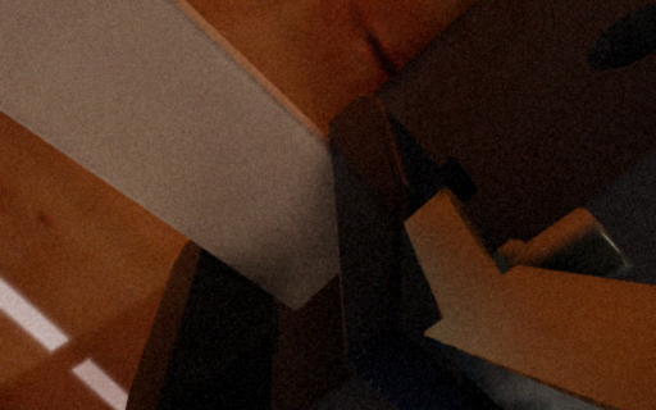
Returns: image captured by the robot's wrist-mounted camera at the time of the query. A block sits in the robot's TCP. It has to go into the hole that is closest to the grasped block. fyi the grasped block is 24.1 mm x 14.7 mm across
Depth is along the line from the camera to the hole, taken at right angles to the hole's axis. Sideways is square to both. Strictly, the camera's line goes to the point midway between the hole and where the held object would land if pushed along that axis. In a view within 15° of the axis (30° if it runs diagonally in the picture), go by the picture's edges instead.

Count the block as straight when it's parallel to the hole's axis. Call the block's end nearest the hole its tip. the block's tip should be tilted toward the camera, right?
yes
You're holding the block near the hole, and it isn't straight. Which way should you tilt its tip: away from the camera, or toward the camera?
toward
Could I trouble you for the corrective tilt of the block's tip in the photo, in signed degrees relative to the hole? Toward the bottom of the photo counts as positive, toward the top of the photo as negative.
+2°
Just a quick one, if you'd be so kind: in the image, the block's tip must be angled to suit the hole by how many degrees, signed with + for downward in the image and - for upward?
+2°
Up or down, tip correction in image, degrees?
Down 2°
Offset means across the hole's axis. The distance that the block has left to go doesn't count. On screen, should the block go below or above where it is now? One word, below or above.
above
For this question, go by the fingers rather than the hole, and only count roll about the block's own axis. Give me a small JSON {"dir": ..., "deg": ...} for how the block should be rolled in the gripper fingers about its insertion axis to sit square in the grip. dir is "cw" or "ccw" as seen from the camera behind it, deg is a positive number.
{"dir": "cw", "deg": 6}
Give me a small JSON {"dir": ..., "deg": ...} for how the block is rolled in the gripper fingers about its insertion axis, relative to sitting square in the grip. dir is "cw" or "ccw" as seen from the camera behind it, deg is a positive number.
{"dir": "ccw", "deg": 6}
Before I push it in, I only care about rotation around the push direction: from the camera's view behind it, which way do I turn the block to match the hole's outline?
Clockwise
